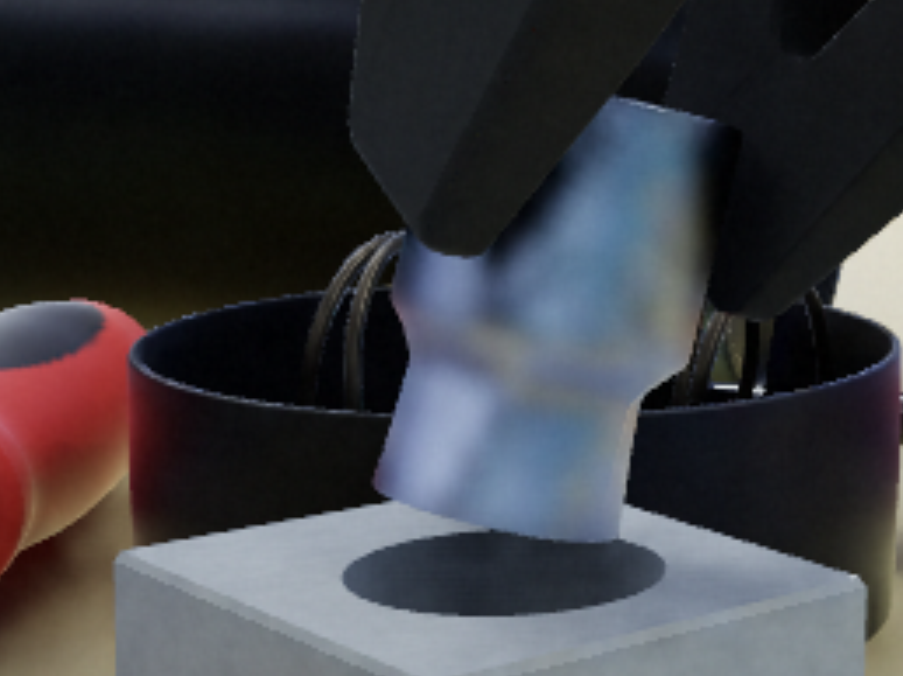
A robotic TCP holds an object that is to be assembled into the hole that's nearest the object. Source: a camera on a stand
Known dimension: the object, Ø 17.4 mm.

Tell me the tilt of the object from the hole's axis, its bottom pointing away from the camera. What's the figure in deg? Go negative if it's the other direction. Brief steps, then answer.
If it were straight, the object would be seen about 76° from end-on
It's seen about 82° from end-on
Its top leans 82 - 76 = 6° farther from the camera, so its bottom points closer to the camera
=> -6

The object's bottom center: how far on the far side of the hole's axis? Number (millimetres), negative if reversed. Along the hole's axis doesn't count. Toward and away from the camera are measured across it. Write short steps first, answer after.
Bottom at (496, 512), hole at (506, 570)
Gap along the axis ≈ 2.9 mm
Pushed straight in, it lands at (495, 560)
Its miss has a component of 9.8 px farther from the camera
Scale that way ≈ 4.7 px/mm
Offset = 9.8 / 4.7 = 2.1 mm
=> 2.1

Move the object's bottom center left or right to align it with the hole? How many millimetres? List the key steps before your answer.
Bottom at (496, 512), hole at (506, 570)
Gap along the axis ≈ 2.9 mm
Pushed straight in, it lands at (495, 560)
Its miss has a component of 10.3 px left
Scale that way ≈ 17.8 px/mm
Offset = 10.3 / 17.8 = 0.6 mm
=> right, 0.6 mm

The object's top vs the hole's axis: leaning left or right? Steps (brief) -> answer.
Bottom at (496, 512)
20 mm back along its center line: (578, 175)
If it were straight, that would be at (496, 167)
The difference has a component of 83.0 px right
At about 17.75 px/mm, that's 83.0 / 17.75 = 4.7 mm
Its top leans asin(4.7 / 20) = 14° that way, so its bottom points left
=> right

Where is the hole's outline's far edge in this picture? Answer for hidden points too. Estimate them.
(505, 529)

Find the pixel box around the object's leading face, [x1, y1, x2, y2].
[372, 481, 617, 544]

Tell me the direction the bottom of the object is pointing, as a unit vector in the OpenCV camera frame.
[-0.23, 0.97, -0.04]

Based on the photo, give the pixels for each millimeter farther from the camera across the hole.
4.8
